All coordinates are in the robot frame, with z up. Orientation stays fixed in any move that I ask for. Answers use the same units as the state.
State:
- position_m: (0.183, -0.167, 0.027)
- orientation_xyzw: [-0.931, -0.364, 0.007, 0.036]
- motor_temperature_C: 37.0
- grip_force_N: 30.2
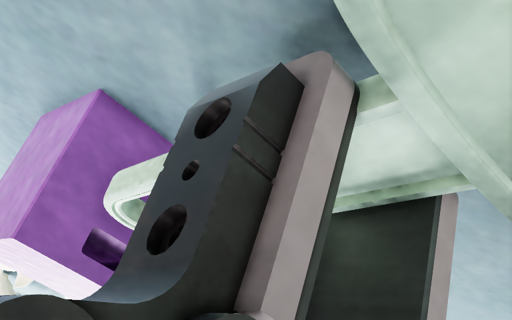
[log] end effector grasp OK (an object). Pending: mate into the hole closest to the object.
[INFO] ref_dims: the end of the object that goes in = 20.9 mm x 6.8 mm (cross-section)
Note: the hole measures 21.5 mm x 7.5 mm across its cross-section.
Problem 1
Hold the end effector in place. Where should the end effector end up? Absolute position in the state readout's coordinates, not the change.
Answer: (0.183, -0.167, 0.027)
